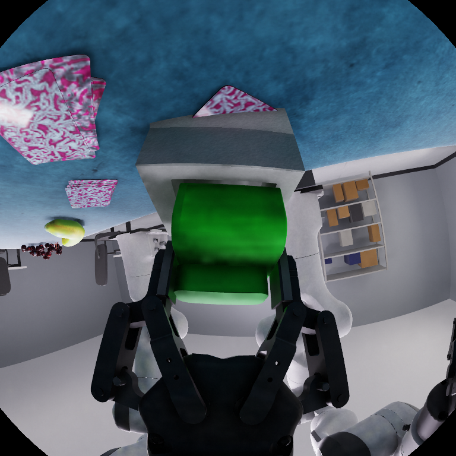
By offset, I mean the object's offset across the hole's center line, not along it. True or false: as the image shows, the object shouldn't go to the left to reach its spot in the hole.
False
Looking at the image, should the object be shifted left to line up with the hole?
Yes
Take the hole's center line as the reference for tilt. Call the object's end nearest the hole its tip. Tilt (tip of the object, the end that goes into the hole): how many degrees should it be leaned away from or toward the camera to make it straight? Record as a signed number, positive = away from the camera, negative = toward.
-11°
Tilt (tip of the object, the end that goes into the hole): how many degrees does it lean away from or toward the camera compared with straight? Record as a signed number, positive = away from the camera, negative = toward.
11°
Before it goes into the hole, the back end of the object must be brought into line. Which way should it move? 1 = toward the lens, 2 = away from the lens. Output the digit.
2
